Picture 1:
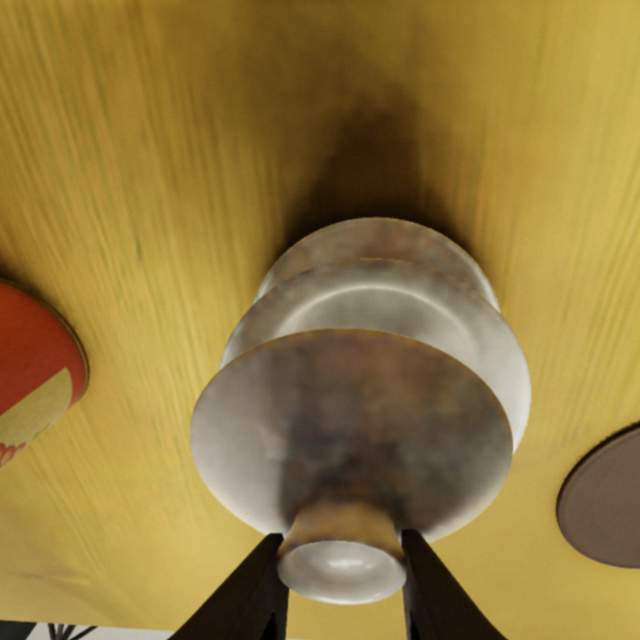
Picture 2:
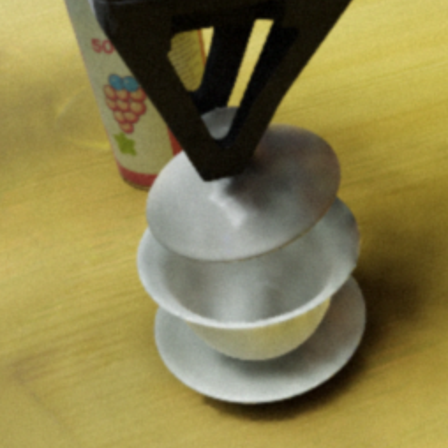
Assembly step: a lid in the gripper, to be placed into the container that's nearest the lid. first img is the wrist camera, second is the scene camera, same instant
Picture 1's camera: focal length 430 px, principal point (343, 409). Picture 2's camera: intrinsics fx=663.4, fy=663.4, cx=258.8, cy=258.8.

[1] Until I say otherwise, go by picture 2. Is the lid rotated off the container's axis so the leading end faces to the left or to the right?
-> right
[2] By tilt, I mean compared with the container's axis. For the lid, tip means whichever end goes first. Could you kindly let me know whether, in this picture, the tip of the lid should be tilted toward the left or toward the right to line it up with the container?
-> The tip should be tilted toward the left.
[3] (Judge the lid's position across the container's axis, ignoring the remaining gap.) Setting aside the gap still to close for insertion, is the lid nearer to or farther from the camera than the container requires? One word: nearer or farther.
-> farther
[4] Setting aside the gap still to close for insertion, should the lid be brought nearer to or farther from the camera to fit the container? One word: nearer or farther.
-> nearer
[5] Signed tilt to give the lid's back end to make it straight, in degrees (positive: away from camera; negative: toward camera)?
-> +3°
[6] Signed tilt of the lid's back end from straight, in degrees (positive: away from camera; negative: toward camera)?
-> -3°
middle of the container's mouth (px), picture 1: (369, 417)
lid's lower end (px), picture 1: (348, 462)
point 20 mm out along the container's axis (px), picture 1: (367, 462)
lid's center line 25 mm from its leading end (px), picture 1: (342, 557)
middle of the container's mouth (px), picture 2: (247, 241)
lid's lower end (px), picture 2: (242, 189)
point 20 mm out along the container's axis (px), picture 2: (241, 202)
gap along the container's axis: 22 mm
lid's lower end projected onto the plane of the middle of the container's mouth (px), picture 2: (249, 233)
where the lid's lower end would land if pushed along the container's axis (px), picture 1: (354, 411)
